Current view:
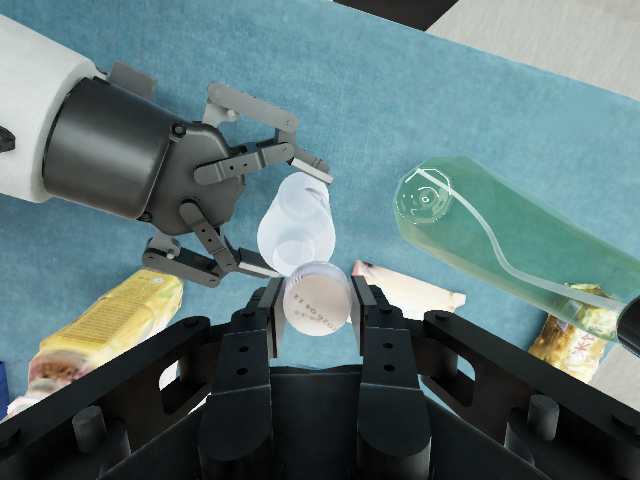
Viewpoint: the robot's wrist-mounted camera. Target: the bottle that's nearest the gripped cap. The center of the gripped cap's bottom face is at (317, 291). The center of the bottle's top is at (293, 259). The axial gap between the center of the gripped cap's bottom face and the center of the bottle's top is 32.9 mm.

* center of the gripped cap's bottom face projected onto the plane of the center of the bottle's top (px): (316, 265)
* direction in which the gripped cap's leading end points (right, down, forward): [-0.01, -0.21, 0.98]
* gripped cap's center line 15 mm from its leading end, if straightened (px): (318, 306)

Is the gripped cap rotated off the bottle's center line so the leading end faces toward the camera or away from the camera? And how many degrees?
away, 6.9 degrees

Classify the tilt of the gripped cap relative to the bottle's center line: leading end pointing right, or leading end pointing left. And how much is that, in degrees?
right, 1.3 degrees

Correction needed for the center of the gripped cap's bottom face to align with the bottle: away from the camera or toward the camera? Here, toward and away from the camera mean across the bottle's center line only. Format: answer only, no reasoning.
toward

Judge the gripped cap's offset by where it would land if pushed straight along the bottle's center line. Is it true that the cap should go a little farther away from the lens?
No
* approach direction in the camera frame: [-0.03, -0.33, 0.94]
